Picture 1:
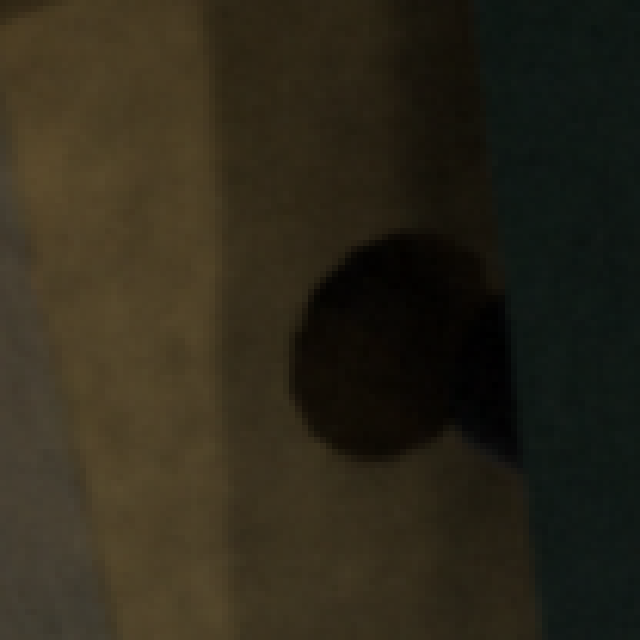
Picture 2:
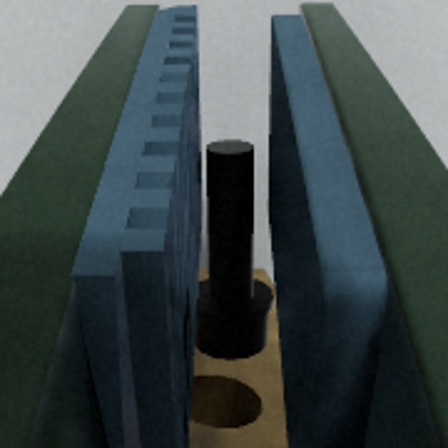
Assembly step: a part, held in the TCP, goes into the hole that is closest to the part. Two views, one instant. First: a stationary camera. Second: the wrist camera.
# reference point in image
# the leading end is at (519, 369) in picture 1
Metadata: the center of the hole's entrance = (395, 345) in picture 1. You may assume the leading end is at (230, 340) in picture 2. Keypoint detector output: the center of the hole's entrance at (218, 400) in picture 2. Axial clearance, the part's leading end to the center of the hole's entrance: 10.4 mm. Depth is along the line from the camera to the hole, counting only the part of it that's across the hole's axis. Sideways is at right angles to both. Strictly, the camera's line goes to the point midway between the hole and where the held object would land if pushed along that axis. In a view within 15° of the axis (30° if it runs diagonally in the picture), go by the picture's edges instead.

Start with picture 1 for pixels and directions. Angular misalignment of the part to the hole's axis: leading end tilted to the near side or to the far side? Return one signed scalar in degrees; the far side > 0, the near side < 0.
-7
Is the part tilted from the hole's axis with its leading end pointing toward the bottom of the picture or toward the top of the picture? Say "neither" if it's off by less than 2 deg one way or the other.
Down
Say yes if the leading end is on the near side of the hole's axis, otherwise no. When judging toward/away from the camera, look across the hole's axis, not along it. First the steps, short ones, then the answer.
Picture 1: leading end at (519, 369), hole at (395, 345)
Picture 2: leading end at (230, 340), hole at (218, 400)
Let g be the gap along the axis, d the offset away from picture 1's camera, and s the offset downward in picture 1
s ≈ -2.1 mm
In picture 1 it looks 5.2 mm out along the axis: 0.61 g + 0.79 d + 0.01 s = 5.2
In picture 2 it looks 0.2 mm across the axis (right is positive): -0.86 d + 0.51 s = 0.2
Solving: g = 10.5 mm, d = -1.5 mm
Final answer: Yes
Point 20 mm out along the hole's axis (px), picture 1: (634, 499)
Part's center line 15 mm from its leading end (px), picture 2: (230, 219)
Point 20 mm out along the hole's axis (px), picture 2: (244, 256)
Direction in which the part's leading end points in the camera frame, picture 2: [0.01, 0.96, 0.28]
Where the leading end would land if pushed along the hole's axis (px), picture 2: (217, 412)
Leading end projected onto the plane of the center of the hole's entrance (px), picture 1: (398, 293)
